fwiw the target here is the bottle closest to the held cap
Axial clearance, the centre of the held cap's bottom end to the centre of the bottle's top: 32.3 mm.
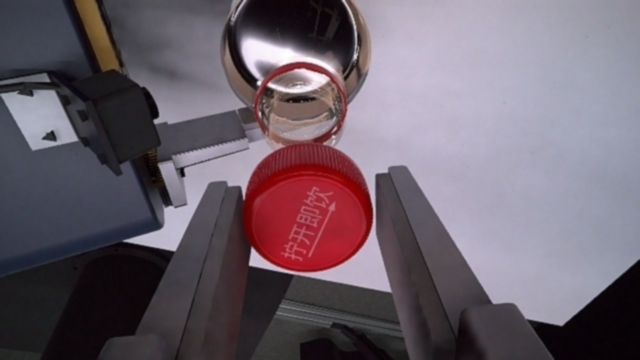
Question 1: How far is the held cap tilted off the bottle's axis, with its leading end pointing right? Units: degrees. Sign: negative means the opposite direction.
1
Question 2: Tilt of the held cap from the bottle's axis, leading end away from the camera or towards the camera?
away
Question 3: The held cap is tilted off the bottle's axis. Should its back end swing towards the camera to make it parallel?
no
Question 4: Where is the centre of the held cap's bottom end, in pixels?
(307, 196)
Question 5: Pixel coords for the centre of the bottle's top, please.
(302, 128)
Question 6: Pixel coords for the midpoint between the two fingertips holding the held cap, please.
(311, 209)
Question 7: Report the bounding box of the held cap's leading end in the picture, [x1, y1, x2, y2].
[246, 141, 367, 244]
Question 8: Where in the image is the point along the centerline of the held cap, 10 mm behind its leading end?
(308, 219)
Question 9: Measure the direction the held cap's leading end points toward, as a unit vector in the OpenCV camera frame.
[-0.05, -0.48, 0.87]
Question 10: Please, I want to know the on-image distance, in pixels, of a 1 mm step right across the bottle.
3.3
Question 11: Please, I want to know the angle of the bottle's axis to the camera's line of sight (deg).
30 degrees
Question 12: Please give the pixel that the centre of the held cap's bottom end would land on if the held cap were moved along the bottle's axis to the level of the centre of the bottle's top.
(302, 130)
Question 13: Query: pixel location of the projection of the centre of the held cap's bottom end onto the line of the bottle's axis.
(308, 195)
